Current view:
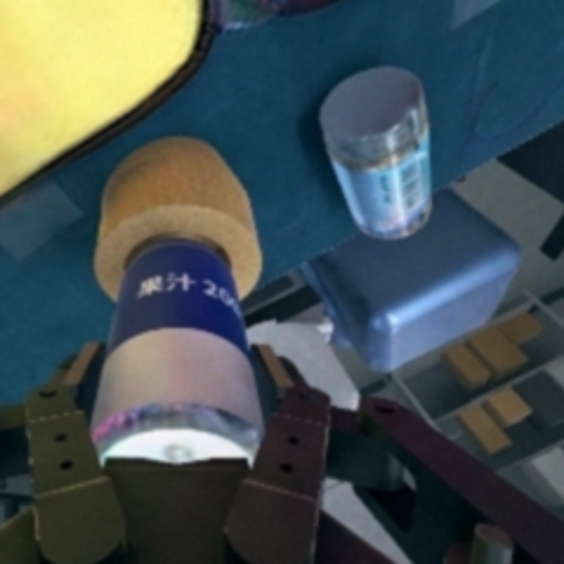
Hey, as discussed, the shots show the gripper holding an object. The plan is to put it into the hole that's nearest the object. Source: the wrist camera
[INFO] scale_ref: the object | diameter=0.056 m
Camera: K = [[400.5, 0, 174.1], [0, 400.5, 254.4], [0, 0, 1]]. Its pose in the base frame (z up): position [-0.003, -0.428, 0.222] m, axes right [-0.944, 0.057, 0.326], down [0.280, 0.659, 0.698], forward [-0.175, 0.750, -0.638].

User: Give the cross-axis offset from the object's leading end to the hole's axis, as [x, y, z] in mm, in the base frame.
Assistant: [0.4, 2.6, 0.1]

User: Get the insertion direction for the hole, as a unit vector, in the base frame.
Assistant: [-0.32, 0.07, -0.95]

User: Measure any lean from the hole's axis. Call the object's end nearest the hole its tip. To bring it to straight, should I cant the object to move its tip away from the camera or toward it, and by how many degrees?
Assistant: Tip toward the camera, 13°

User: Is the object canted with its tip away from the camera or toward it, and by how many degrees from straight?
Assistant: Tip away from the camera, 13°

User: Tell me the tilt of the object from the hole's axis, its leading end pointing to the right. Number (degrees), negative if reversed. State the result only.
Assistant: 1

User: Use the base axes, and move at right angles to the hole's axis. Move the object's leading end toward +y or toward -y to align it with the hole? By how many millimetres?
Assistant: +y, 2.6 mm

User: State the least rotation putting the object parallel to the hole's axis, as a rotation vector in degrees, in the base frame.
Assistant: [-12, 0, 4]

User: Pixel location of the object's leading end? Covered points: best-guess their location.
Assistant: (178, 279)

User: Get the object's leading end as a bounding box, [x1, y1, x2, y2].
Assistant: [130, 238, 226, 316]

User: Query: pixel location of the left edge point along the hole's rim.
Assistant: (123, 272)

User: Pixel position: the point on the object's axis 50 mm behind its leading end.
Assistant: (177, 352)

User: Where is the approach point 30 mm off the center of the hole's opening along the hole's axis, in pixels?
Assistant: (178, 318)

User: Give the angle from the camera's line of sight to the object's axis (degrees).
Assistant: 36 degrees

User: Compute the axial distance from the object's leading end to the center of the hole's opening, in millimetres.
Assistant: 8.0 mm

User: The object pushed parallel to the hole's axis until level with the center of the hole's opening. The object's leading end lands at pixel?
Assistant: (178, 268)
